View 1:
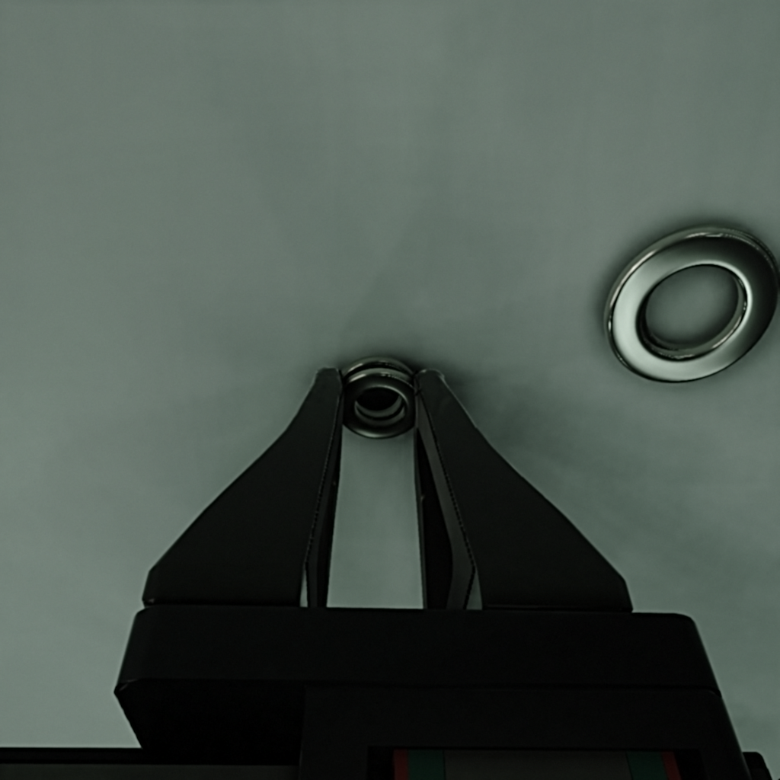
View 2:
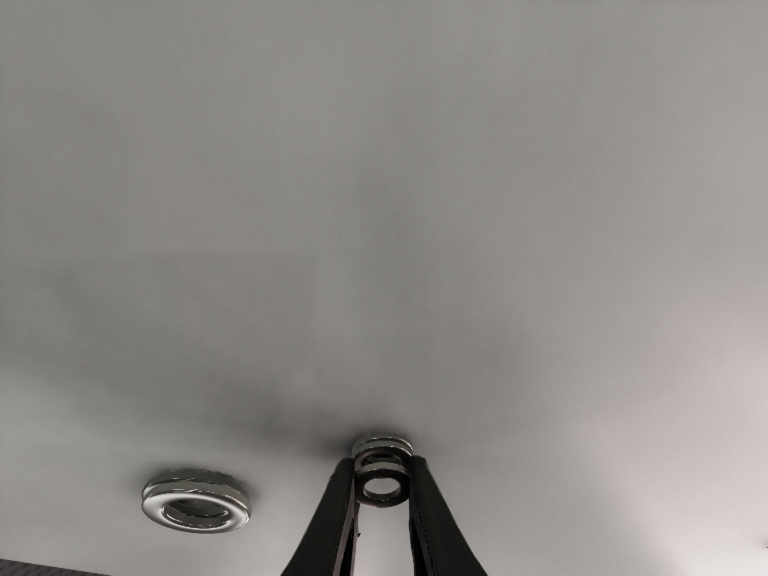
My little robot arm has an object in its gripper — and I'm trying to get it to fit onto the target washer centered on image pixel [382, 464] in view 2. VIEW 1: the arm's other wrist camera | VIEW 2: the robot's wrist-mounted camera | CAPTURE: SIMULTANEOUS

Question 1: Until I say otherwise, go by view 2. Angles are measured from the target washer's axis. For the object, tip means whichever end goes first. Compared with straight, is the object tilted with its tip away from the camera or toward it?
It's tilted with its tip away from the camera.
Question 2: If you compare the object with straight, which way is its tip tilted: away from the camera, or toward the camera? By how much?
Away from the camera, 7 degrees
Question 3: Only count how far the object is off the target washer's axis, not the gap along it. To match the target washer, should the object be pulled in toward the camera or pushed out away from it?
Pulled in
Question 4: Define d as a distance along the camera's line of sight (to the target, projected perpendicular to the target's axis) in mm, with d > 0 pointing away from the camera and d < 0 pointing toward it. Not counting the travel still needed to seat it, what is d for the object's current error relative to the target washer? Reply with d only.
1.9
